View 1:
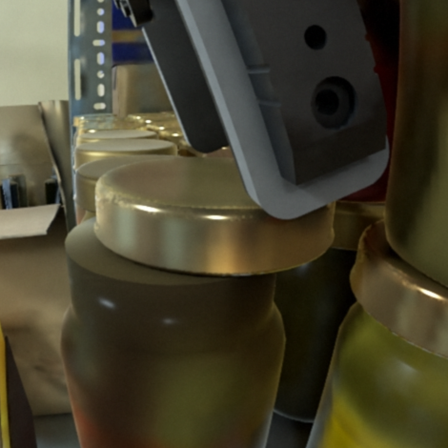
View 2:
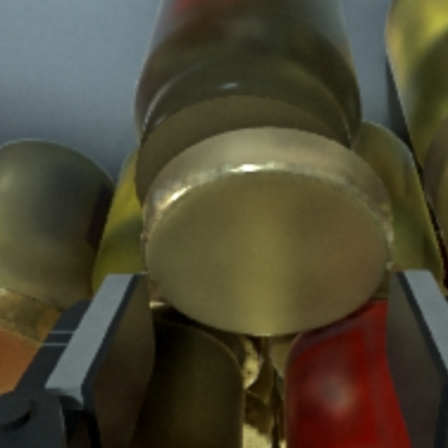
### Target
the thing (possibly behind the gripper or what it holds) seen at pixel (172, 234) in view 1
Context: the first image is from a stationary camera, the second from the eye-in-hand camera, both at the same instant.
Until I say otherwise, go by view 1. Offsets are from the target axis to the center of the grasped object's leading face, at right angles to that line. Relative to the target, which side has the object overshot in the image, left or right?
Right
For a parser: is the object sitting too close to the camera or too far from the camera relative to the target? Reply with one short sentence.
It is too far from the camera.
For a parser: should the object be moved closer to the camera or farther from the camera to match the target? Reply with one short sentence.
It should be moved closer to the camera.
